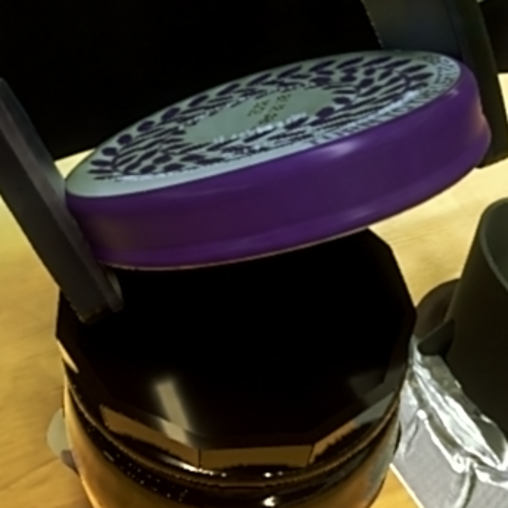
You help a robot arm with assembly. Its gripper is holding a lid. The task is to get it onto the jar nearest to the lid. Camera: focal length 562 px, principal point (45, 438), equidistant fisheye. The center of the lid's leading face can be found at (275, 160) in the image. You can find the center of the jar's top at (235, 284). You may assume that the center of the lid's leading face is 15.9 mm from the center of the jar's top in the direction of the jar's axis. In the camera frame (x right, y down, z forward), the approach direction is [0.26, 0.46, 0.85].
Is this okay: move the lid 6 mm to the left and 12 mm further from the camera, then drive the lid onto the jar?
Not yet. That move goes the wrong way. Swing the lid's top 19° to the right and 17° nearer to the camera, pivoting on its leading end. Move the lid 6 mm to the left and 12 mm nearer to the camera. Then slide it straight on.
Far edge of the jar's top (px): (240, 174)
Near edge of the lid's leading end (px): (252, 260)
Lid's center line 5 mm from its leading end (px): (264, 130)
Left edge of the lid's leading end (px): (87, 219)
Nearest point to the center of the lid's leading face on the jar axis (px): (234, 206)
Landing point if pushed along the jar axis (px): (272, 235)
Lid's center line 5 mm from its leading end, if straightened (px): (275, 133)
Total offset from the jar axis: 14 mm
